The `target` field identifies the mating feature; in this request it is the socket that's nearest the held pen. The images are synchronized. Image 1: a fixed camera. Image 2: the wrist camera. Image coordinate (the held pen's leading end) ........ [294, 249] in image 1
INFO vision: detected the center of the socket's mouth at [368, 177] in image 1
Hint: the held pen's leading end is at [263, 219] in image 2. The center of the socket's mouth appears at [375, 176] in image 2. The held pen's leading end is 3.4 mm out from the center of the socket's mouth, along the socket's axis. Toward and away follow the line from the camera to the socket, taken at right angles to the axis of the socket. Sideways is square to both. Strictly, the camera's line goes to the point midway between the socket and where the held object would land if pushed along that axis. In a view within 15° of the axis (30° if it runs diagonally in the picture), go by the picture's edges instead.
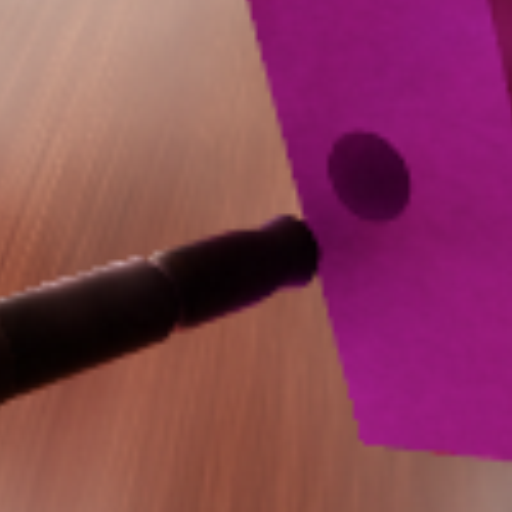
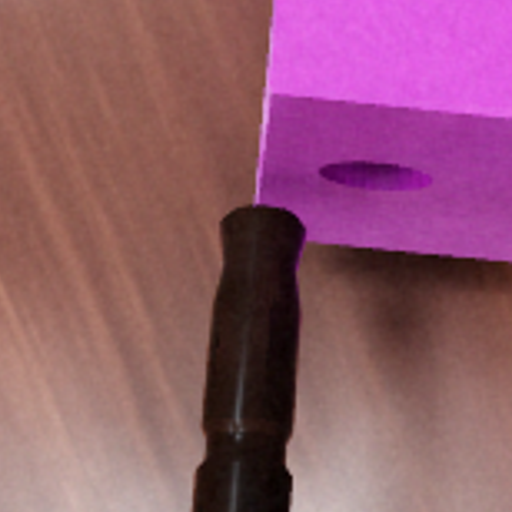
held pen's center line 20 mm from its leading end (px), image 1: [171, 292]
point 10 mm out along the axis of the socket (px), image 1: [314, 212]
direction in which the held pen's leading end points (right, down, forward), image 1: [0.64, -0.16, 0.75]
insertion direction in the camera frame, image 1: [0.61, -0.34, 0.71]
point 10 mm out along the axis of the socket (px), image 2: [366, 288]
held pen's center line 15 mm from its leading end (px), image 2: [251, 376]
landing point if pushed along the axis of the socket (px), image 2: [266, 183]
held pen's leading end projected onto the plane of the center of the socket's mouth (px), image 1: [312, 237]

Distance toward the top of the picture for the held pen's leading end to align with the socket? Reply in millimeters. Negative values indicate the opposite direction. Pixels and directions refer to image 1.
2.1

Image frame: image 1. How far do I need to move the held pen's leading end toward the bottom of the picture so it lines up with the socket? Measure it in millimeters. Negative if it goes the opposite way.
-2.1

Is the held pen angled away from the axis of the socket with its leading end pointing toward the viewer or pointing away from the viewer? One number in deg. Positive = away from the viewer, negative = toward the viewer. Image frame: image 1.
5

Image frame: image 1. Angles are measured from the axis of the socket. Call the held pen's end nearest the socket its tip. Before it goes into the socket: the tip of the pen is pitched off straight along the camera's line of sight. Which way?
Away from the lens

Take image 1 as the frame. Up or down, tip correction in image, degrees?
Up 9°

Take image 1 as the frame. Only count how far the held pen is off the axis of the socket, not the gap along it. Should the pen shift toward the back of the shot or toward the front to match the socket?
Toward the front

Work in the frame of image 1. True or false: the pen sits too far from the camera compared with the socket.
True

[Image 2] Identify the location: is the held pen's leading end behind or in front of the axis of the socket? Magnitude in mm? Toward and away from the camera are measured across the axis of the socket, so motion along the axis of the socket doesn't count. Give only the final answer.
behind, 6.5 mm
